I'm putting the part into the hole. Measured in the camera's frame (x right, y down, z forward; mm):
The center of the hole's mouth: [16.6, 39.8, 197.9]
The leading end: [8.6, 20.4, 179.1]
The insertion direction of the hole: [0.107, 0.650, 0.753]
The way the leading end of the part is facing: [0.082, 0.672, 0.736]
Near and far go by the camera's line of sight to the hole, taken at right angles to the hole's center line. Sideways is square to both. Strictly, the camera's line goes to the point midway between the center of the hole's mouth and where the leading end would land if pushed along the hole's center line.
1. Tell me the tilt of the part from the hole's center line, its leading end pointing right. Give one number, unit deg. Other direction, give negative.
-2
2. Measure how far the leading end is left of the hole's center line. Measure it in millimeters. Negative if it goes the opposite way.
5.0
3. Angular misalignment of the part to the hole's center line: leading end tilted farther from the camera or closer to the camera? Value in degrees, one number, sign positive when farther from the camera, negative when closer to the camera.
-1
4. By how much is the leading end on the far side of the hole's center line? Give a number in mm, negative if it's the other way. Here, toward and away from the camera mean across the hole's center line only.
2.7
